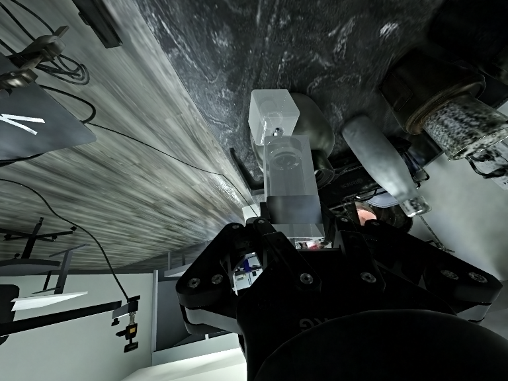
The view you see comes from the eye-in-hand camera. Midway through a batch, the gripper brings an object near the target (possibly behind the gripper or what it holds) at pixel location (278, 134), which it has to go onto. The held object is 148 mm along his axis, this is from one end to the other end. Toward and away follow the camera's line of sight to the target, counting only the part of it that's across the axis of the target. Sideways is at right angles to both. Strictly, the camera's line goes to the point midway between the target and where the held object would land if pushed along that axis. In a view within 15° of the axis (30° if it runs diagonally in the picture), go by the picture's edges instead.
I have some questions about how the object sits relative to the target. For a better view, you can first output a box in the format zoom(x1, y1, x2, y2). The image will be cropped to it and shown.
zoom(230, 90, 330, 190)
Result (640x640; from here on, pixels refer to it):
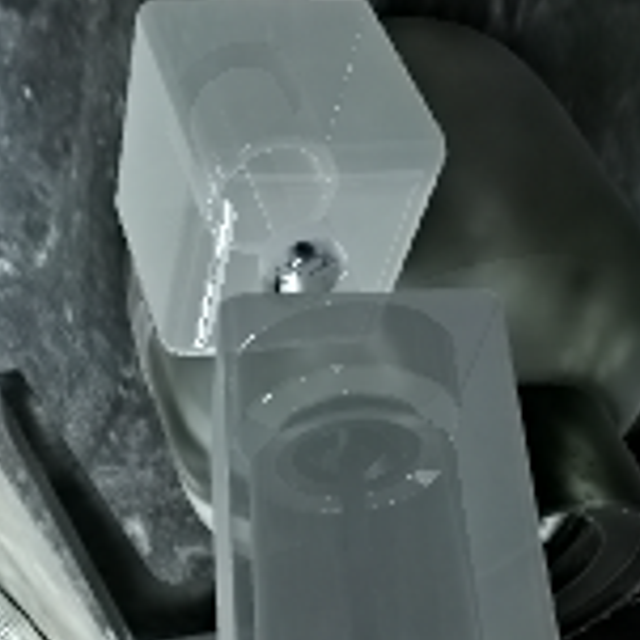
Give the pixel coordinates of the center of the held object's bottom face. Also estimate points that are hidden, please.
(341, 374)
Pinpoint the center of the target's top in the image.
(310, 285)
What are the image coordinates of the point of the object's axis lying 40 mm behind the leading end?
(360, 570)
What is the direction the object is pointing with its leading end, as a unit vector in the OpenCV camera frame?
[-0.02, -0.93, 0.38]
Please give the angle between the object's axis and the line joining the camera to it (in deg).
55°
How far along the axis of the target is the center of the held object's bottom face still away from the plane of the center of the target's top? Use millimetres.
16 mm
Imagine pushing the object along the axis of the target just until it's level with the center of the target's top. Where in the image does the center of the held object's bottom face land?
(314, 313)
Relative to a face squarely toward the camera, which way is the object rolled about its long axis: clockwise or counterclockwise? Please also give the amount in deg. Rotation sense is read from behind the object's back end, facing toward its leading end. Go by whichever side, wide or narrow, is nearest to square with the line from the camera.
clockwise, 12°
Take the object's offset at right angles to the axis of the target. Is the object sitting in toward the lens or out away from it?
out
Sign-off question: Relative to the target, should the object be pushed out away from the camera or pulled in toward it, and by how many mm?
In toward the camera, 8 mm
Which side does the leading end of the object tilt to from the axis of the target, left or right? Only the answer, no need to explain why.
right
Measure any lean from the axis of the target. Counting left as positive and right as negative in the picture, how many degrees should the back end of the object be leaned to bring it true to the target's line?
-14°
